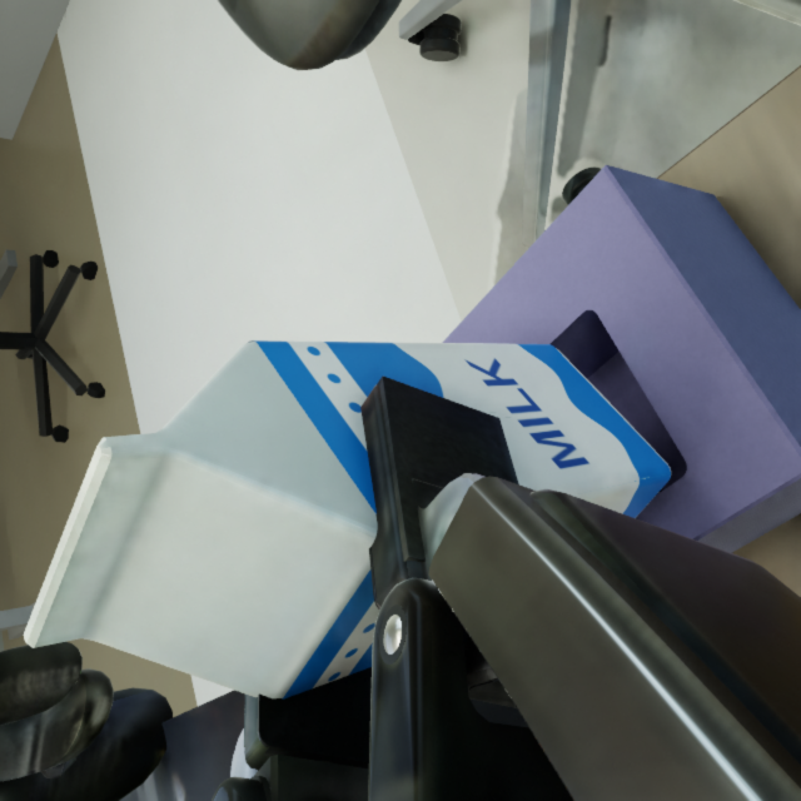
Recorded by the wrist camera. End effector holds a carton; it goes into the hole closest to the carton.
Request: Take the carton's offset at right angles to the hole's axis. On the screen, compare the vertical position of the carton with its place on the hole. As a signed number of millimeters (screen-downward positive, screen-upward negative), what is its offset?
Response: +6.2 mm
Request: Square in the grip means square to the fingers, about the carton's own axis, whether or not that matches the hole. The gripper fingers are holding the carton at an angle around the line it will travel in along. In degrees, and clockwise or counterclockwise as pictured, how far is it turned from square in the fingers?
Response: 4 degrees, counterclockwise
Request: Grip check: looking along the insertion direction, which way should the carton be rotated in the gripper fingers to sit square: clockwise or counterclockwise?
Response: Clockwise
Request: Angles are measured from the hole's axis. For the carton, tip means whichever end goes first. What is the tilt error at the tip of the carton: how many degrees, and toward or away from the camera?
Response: 3° away from the camera
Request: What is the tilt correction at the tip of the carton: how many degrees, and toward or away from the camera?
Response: 3° toward the camera
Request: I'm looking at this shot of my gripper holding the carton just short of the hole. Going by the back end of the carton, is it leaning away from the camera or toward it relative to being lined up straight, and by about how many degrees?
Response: Toward the camera, 3°
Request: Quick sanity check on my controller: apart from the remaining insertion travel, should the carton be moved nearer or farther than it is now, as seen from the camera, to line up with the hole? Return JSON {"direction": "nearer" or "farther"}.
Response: {"direction": "farther"}
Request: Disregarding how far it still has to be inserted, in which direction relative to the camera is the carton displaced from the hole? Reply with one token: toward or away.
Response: toward
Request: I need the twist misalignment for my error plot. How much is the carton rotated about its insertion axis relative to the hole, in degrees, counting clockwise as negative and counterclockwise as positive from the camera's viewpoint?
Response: 13°
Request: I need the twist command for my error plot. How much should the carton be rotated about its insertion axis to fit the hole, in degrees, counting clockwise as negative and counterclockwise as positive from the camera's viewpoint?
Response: -13°
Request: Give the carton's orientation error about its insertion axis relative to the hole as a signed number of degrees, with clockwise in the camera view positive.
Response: -13°
